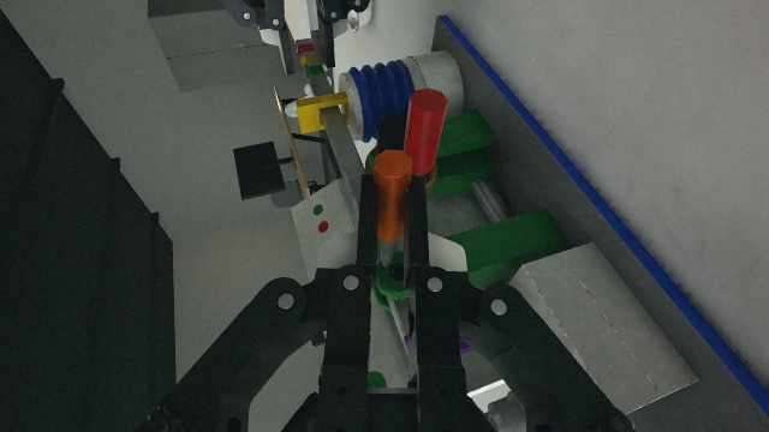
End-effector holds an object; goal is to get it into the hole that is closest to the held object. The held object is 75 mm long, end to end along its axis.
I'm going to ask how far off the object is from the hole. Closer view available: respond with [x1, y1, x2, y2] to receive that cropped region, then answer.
[320, 210, 450, 340]
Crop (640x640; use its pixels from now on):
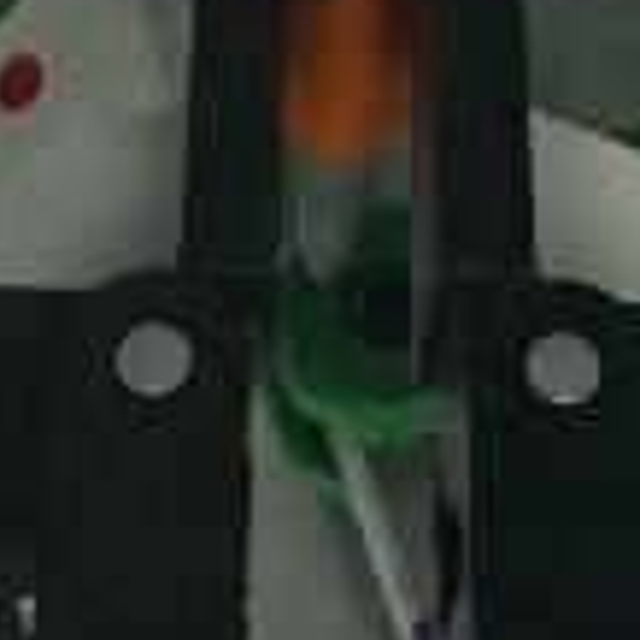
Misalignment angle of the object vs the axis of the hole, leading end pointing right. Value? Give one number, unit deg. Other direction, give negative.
1
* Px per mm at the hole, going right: 9.6
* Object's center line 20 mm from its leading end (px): (330, 168)
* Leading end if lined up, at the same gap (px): (390, 296)
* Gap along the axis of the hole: 2 mm
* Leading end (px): (323, 267)
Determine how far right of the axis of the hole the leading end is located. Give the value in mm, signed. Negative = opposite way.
-7
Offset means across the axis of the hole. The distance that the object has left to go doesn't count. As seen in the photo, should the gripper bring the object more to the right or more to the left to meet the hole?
It should bring it more to the right.
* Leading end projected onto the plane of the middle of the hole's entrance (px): (322, 277)
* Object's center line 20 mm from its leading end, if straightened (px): (335, 169)
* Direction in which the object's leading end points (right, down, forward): [-0.03, 0.57, 0.82]
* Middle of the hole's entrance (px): (388, 305)
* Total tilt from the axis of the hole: 1°
